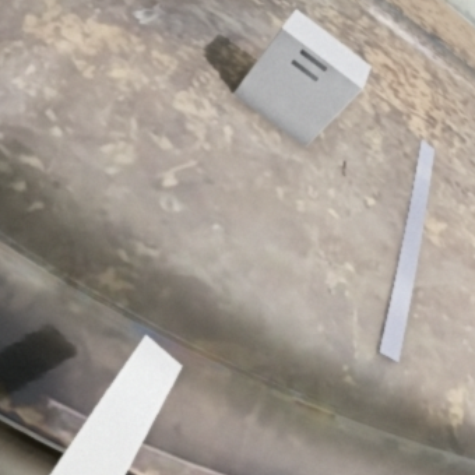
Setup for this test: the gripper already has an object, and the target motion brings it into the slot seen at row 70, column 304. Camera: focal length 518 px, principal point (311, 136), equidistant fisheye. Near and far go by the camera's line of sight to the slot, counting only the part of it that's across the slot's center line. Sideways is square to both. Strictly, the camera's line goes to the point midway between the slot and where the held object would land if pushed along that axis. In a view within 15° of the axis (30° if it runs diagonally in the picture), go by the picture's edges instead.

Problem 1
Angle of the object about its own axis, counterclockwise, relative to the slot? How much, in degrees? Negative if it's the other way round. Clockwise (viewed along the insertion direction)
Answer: -5

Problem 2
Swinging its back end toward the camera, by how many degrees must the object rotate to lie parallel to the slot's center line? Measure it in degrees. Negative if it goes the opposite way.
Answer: -30

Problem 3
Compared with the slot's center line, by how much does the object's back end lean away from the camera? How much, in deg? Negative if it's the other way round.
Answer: -30

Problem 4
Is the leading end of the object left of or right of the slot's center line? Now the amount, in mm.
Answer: 5.7 mm right

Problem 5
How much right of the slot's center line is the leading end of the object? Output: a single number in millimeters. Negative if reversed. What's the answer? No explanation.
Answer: 5.7

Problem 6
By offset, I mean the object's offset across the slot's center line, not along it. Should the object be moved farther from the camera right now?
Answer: Yes

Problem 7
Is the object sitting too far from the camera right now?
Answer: No

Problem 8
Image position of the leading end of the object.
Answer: (163, 351)

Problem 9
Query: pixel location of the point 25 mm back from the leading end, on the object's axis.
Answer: (143, 384)

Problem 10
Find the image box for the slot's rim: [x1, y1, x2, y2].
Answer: [290, 59, 318, 81]

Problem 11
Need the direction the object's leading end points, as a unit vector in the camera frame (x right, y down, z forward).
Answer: [0.07, -0.17, 0.98]

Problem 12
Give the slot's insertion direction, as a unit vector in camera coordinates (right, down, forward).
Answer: [0.27, -0.59, 0.76]

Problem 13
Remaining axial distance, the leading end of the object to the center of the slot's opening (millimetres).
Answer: 250.1 mm

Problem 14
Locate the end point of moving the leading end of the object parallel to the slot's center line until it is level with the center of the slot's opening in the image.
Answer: (318, 61)
